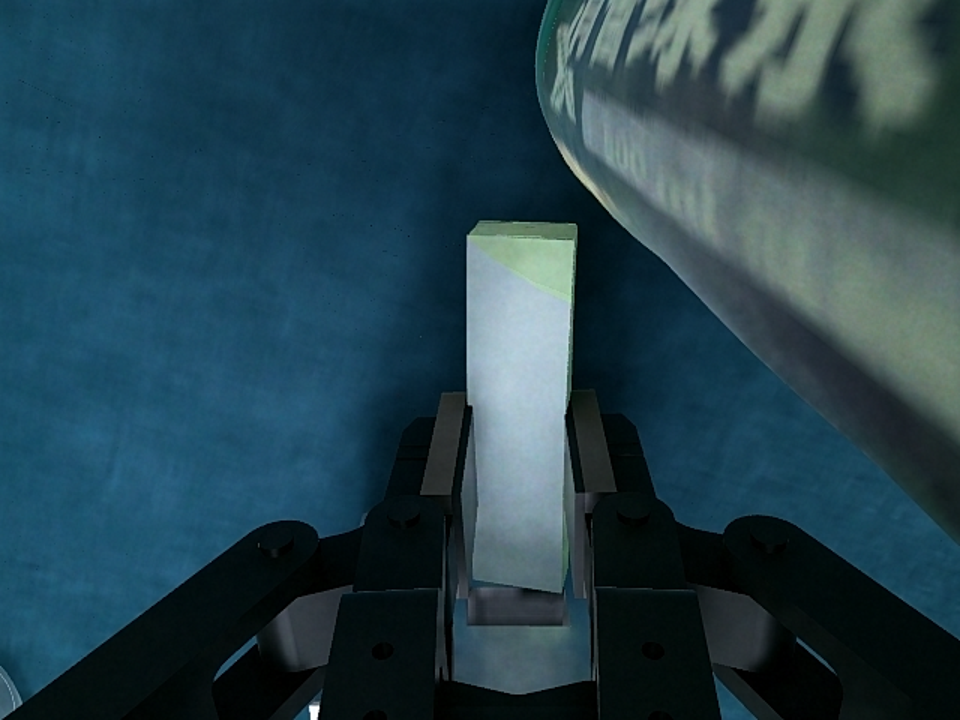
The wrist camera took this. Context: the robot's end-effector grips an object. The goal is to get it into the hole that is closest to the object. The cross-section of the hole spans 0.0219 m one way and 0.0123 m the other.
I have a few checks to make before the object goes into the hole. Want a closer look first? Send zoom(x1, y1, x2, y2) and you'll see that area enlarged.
zoom(300, 260, 720, 680)
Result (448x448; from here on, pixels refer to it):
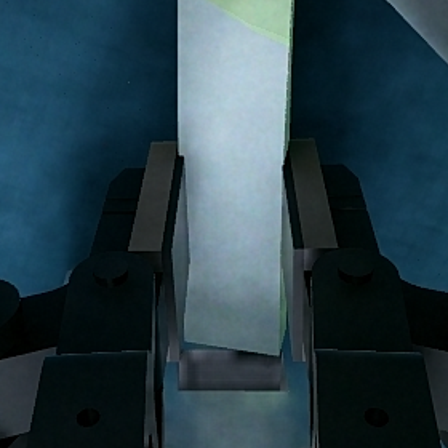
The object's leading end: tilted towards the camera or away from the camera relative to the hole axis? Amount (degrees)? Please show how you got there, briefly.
Leading end at [235, 335]
50 mm back along its center line: [237, 105]
If it were straight, that would be at [238, 106]
The difference has a component of 0.9 px away from the camera
At about 2.03 px/mm, that's 0.9 / 2.03 = 0.4 mm
Its back end leans asin(0.4 / 50) = 0° that way
=> 0°
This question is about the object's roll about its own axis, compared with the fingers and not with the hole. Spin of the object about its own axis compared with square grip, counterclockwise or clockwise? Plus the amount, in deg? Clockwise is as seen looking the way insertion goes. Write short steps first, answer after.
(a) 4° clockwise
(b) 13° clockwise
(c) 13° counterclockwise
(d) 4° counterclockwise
Across its leading end, its midline runs from [189, 328] to [283, 343]
Square in the fingers, that would run from [188, 334] to [283, 336]
So it's rolled about 13° clockwise
=> b
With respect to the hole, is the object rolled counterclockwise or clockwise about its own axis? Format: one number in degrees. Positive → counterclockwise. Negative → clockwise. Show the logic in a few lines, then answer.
Across its leading end, its midline runs from [189, 328] to [283, 343]
Matched to the hole, that would run from [188, 335] to [283, 335]
So it's rolled about 15° clockwise
=> -15
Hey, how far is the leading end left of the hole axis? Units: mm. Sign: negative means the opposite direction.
-0.9
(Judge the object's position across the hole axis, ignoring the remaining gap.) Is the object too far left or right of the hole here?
right
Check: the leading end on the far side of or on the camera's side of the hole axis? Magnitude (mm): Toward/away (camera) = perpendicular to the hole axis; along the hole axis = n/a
far side, 5.1 mm
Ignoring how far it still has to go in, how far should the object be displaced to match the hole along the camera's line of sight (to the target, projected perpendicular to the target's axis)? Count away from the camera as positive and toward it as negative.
-5.1 mm
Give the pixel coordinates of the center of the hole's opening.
[231, 369]
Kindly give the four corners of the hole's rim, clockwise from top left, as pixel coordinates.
[177, 349], [283, 349], [289, 391], [175, 391]
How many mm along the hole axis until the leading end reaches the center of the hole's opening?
4.4 mm
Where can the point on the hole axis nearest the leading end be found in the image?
[231, 351]
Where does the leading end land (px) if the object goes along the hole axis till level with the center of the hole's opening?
[235, 353]
